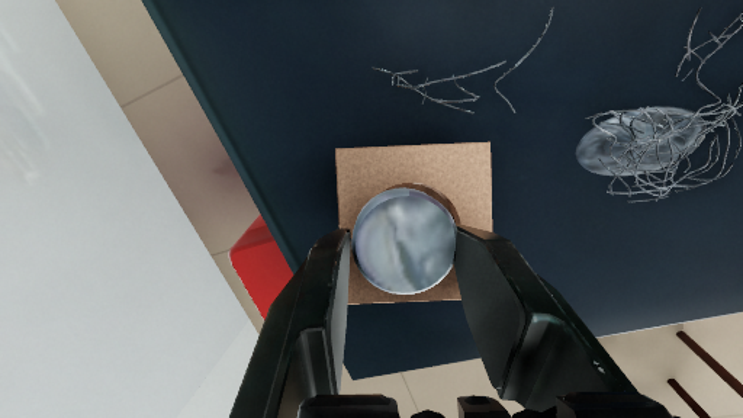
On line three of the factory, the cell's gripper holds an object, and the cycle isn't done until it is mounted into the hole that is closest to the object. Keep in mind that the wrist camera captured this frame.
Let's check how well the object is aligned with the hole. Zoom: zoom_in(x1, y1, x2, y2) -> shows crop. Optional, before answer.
zoom_in(280, 110, 530, 360)
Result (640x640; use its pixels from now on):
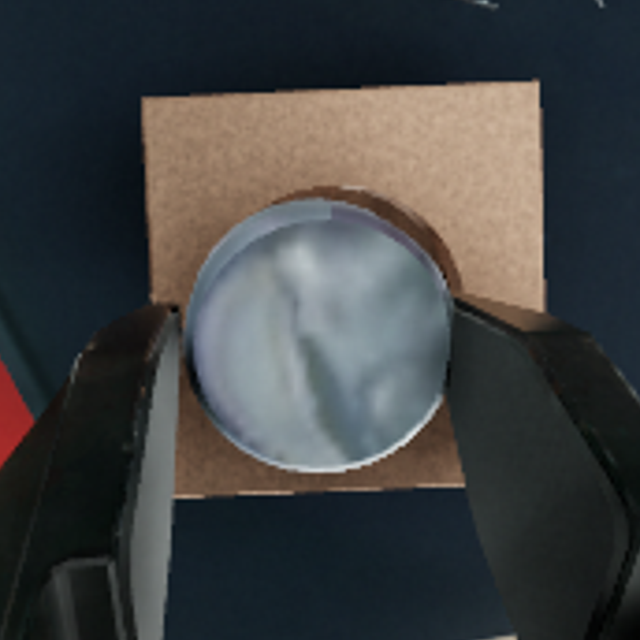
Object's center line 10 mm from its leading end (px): [319, 339]
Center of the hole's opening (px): [336, 314]

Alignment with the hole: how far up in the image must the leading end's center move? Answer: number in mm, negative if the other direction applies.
0
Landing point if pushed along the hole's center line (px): [308, 316]
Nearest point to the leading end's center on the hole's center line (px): [340, 319]
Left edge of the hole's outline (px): [206, 314]
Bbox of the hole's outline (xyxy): [207, 186, 464, 441]
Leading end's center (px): [311, 320]
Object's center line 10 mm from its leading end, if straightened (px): [319, 331]

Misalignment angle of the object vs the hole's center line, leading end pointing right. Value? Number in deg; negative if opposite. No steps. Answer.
0
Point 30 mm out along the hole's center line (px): [371, 349]
